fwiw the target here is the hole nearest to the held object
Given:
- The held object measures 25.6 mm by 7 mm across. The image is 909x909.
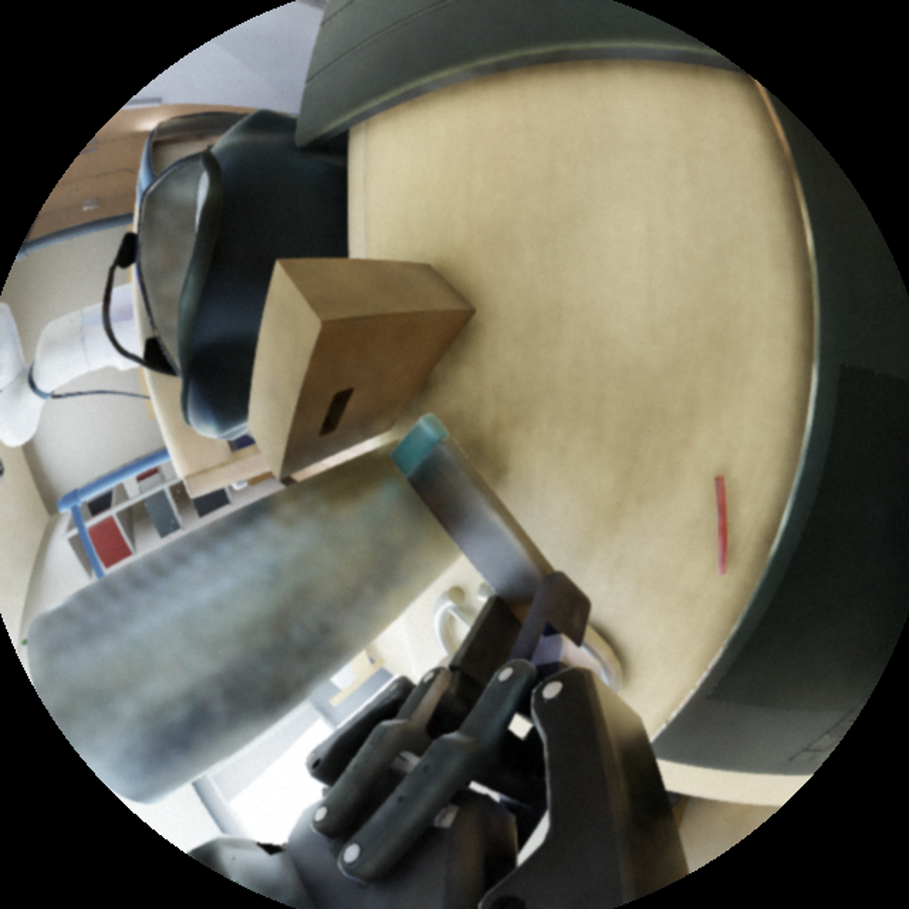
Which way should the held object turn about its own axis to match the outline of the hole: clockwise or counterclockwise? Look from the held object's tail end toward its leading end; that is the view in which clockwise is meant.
Counterclockwise
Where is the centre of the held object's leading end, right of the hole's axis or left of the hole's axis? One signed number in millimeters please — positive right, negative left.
18
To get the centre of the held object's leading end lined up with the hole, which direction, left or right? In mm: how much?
Left, 18 mm
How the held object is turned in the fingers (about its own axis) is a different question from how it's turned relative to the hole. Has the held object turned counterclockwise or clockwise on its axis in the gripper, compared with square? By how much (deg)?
Clockwise, 2 degrees
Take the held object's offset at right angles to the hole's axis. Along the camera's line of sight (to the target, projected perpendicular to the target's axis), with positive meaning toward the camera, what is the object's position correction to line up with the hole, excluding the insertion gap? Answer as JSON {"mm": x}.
{"mm": 4}
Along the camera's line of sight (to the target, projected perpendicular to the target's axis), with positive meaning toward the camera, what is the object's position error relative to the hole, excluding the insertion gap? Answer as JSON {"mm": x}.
{"mm": -4}
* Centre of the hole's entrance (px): [335, 413]
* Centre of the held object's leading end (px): [408, 434]
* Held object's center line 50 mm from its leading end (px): [492, 542]
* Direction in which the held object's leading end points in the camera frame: [-0.61, -0.78, 0.11]
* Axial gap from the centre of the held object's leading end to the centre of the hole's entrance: 22 mm
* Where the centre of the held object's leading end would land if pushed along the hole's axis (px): [375, 389]
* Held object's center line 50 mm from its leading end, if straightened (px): [493, 542]
